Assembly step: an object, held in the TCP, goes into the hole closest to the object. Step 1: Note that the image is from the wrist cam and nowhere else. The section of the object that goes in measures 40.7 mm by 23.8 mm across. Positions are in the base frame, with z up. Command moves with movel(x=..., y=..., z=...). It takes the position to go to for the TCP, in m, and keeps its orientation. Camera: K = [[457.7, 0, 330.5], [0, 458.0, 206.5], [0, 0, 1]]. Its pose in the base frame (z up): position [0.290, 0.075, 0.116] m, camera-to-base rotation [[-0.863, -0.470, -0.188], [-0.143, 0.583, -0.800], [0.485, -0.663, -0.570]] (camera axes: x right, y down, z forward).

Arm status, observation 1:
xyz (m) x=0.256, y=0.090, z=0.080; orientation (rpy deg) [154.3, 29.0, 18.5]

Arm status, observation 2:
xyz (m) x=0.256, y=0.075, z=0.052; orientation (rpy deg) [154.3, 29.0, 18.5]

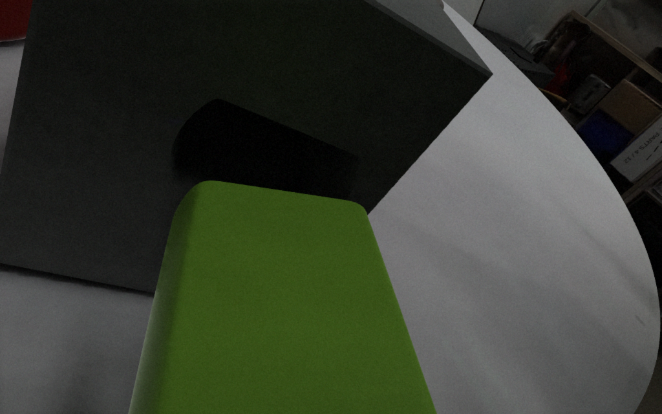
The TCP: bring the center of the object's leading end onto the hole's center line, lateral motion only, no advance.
movel(x=0.256, y=0.075, z=0.052)
